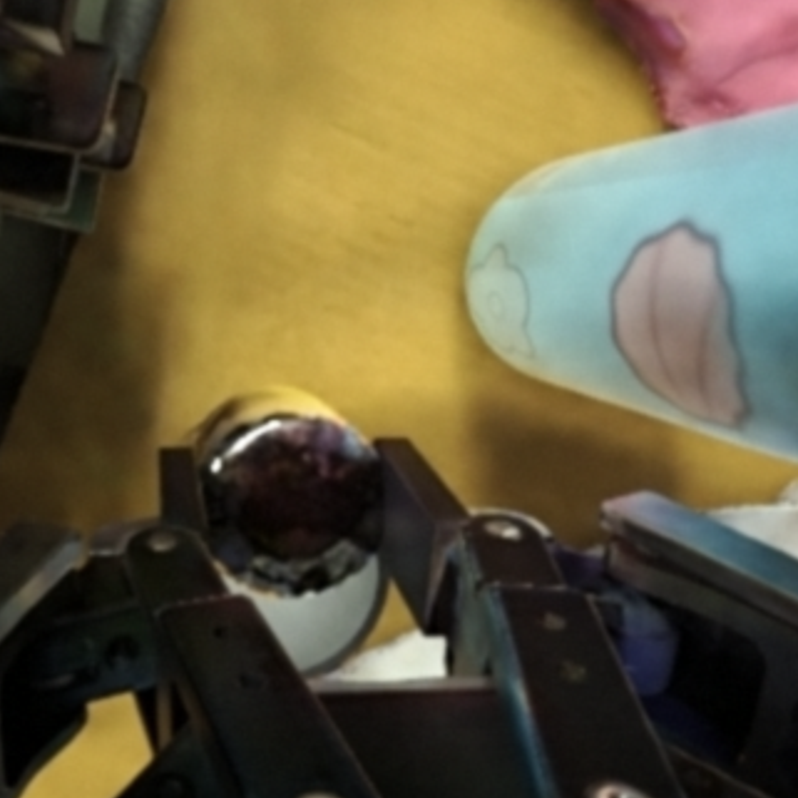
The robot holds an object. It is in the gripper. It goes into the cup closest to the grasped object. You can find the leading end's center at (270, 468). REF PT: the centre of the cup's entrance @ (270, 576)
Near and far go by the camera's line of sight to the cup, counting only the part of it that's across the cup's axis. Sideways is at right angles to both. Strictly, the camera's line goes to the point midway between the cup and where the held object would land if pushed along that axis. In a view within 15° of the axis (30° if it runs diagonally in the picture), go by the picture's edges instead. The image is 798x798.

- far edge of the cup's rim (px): (308, 667)
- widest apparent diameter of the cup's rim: 213 px
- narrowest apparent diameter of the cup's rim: 197 px
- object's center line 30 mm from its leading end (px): (292, 509)
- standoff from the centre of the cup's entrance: 11 mm
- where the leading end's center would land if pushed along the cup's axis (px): (264, 456)
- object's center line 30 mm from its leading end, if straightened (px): (291, 508)

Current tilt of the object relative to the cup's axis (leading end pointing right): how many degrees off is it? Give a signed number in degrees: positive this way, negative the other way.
0

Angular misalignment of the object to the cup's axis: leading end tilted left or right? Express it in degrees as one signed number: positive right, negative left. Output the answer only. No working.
0

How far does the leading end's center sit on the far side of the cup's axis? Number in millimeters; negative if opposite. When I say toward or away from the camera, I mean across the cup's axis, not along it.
-29

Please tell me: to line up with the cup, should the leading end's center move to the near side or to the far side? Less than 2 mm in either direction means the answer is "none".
far side
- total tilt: 1°
